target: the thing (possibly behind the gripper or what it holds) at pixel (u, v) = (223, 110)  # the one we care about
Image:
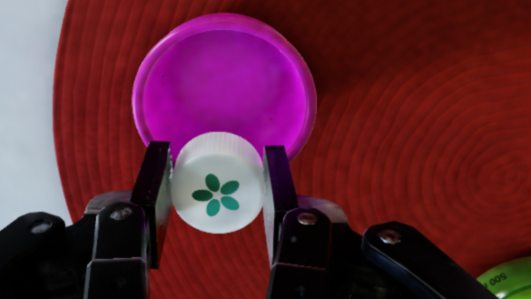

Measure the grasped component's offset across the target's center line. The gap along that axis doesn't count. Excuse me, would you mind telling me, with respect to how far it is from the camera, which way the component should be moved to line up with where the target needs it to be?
Nearer the camera
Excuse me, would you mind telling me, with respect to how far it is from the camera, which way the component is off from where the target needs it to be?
Too far from the camera
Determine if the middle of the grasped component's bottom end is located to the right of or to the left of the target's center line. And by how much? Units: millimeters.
Left, 0.4 mm
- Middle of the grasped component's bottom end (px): x=218, y=170
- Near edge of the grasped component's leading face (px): x=221, y=130
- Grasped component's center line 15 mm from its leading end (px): x=217, y=193
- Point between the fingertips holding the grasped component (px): x=218, y=168
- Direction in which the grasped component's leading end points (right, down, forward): [0.04, -0.40, 0.92]
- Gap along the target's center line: 1.6 mm
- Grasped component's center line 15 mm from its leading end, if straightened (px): x=217, y=196
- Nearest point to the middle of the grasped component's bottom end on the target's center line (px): x=223, y=112
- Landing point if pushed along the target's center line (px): x=219, y=168
